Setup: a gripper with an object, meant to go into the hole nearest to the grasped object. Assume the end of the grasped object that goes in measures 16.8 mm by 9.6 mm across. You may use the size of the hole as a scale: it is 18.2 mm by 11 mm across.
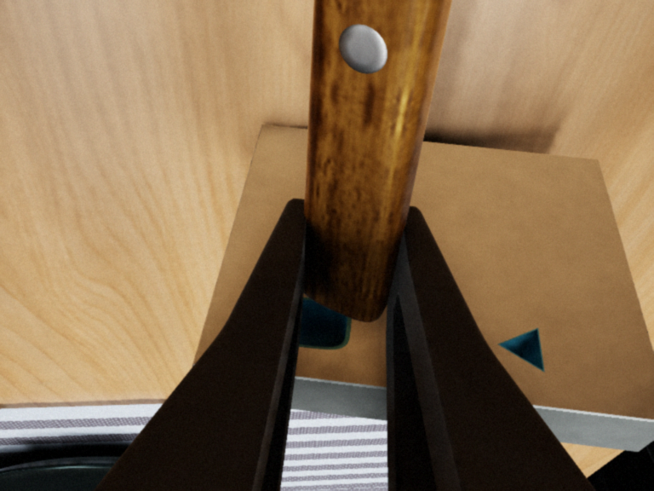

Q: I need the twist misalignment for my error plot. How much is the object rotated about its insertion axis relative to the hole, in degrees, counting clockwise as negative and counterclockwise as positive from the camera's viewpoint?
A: -20°

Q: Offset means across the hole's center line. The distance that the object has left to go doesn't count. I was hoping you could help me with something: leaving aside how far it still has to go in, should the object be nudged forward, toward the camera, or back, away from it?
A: back

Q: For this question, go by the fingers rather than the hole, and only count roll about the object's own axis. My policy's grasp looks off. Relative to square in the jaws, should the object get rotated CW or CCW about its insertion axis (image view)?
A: CCW

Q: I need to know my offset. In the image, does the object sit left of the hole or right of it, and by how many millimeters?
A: Right of it, 8 mm

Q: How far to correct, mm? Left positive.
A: 8 mm

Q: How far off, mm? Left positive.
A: -8 mm
